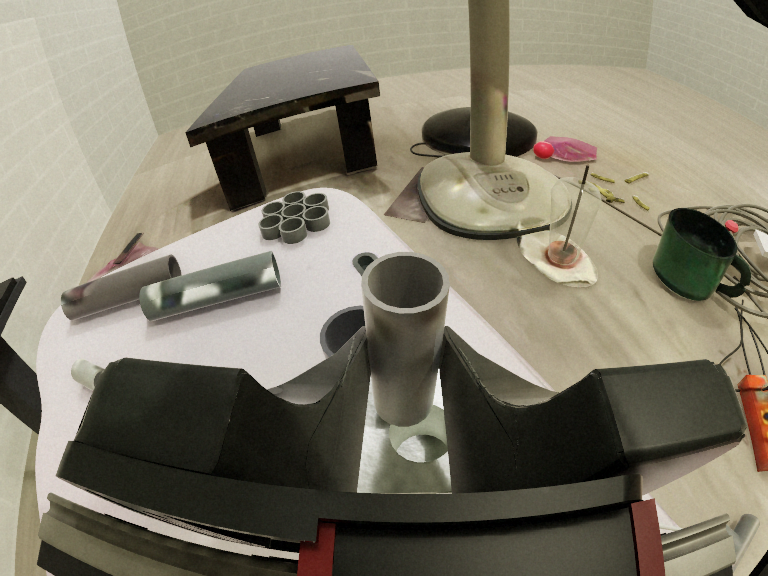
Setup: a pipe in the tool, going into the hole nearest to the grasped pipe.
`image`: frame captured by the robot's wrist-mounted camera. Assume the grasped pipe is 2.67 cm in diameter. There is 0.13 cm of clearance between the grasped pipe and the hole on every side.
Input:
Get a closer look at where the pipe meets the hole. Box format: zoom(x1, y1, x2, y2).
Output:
zoom(230, 220, 540, 530)
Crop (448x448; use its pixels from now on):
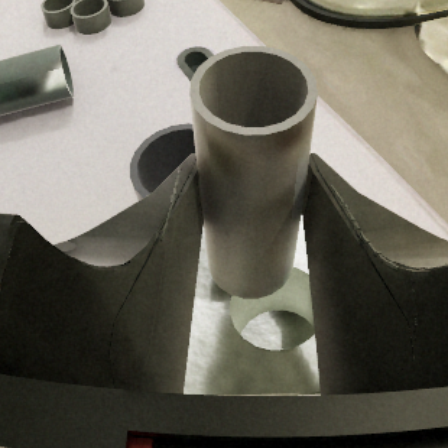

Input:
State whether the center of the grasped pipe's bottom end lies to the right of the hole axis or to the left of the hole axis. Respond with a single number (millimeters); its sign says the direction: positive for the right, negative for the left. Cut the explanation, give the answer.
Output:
-7.3

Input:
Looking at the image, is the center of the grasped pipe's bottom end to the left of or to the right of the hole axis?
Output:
Left

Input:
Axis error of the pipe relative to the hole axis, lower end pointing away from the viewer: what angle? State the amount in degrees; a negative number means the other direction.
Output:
1

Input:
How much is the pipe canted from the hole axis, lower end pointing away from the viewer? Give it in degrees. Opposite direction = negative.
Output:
1

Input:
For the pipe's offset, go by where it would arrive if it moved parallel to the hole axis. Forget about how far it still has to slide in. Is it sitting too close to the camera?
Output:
No

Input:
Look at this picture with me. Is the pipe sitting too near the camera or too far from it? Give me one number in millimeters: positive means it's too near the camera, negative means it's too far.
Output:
-14.6 mm

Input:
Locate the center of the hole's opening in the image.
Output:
(277, 306)

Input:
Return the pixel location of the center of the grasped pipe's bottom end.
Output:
(250, 260)

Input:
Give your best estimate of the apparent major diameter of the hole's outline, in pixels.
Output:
96 px

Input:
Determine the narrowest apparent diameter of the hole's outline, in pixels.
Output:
85 px

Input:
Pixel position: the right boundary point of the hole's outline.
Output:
(325, 301)

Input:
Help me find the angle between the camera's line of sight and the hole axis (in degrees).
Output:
25 degrees

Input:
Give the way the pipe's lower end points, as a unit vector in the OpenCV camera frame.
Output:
[0.03, 0.70, 0.71]

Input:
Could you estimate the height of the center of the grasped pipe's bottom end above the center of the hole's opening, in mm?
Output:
4.3 mm

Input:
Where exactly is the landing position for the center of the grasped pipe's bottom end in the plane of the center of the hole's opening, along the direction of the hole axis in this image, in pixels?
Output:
(251, 267)

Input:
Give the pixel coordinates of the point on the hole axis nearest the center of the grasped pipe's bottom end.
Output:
(277, 300)

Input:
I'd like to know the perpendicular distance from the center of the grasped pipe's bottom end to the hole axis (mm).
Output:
16.3 mm
